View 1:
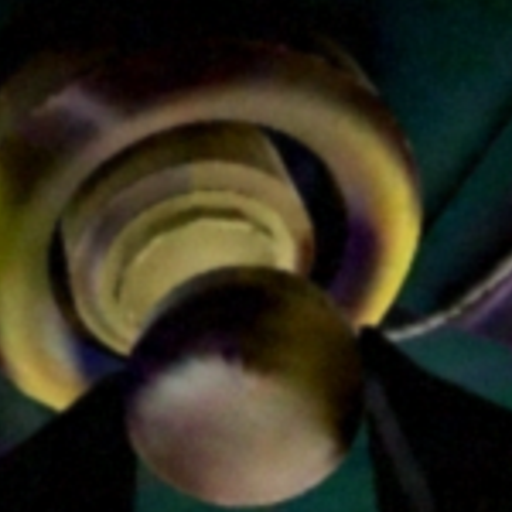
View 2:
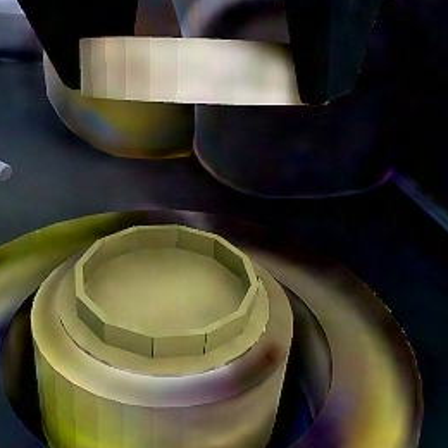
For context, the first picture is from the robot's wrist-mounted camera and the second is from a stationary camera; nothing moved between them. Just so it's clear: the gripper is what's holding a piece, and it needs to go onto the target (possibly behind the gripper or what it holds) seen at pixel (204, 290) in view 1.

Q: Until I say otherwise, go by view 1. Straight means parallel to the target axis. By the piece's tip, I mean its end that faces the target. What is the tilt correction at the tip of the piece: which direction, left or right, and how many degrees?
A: Left, 10.3°

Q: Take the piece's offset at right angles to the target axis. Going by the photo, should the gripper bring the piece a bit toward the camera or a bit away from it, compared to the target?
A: A bit away from the camera, 6.6 mm.

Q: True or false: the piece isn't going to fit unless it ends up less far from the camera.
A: False

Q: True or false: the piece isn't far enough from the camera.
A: True

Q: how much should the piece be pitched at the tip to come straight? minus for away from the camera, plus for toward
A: +18.3°

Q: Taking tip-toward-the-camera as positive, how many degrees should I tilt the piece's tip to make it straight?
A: 18.3 degrees

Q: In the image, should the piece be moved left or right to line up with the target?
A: Left
